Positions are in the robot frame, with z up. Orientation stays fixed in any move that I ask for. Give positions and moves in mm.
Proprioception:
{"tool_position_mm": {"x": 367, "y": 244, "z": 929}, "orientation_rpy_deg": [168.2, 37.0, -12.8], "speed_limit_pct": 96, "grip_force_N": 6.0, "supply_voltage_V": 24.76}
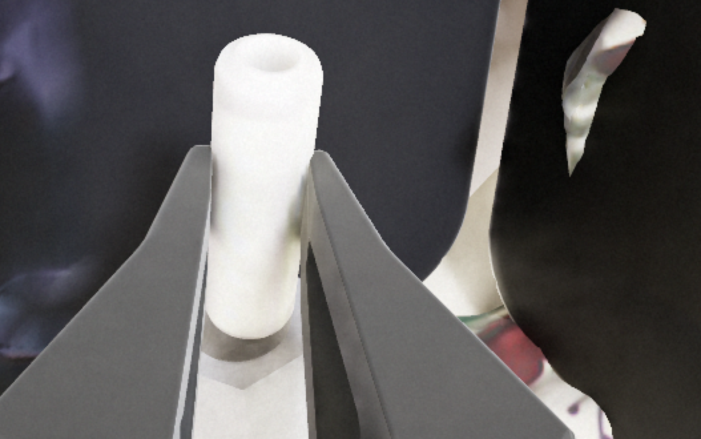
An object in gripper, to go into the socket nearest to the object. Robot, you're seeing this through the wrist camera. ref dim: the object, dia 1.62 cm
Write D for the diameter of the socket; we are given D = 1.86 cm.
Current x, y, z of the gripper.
{"x": 367, "y": 244, "z": 929}
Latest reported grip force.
6.0 N
